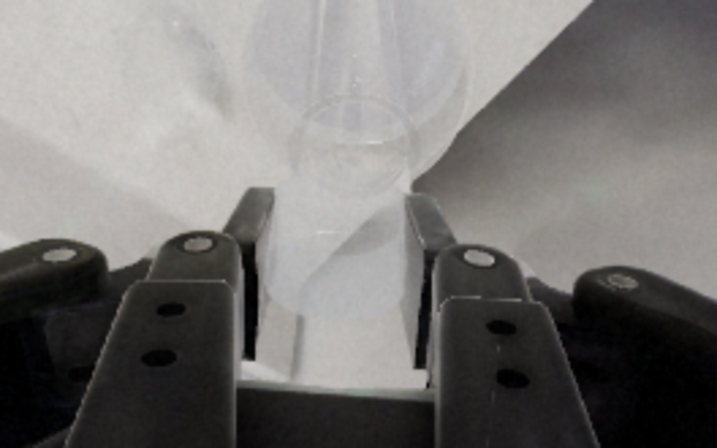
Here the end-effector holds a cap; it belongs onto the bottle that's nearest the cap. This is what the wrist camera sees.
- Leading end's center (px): (338, 213)
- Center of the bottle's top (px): (354, 156)
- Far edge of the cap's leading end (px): (336, 255)
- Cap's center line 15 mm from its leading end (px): (335, 269)
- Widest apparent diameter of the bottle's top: 135 px
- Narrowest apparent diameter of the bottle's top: 114 px
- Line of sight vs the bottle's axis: 32 degrees
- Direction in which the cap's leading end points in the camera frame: [0.04, -0.71, 0.70]
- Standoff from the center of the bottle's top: 23.5 mm
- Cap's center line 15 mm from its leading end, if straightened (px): (335, 260)
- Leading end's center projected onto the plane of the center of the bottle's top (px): (341, 154)

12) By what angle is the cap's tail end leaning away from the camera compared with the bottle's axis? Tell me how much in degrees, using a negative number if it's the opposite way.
11

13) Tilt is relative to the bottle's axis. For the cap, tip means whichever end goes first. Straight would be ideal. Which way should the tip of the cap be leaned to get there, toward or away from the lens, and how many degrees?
Away from the lens, 11°

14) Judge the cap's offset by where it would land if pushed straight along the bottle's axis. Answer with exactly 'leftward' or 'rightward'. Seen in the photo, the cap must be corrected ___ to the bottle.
rightward

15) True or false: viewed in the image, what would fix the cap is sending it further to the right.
True
